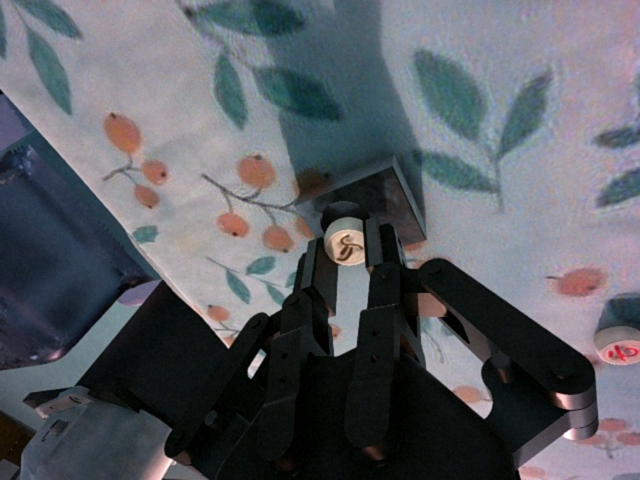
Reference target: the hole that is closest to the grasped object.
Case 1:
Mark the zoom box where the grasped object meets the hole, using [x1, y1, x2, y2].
[310, 170, 420, 280]
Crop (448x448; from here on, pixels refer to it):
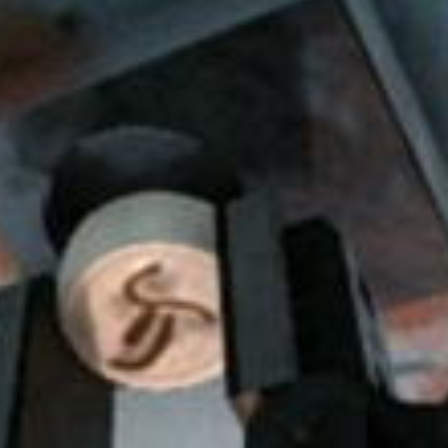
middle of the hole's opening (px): (145, 219)
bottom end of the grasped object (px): (157, 268)
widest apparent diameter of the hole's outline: 213 px
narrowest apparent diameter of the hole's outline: 174 px
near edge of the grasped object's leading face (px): (177, 190)
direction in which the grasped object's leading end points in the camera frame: [0.07, -0.61, 0.79]
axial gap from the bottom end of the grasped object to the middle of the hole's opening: 4 mm
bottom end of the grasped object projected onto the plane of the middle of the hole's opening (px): (161, 250)
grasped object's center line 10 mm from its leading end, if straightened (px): (146, 315)
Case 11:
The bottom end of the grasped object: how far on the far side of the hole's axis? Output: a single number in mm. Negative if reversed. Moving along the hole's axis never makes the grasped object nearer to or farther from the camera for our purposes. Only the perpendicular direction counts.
4
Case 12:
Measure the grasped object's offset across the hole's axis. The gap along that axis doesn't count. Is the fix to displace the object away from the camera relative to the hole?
No
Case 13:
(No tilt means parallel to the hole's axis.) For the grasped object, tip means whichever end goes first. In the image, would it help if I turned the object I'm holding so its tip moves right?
Yes
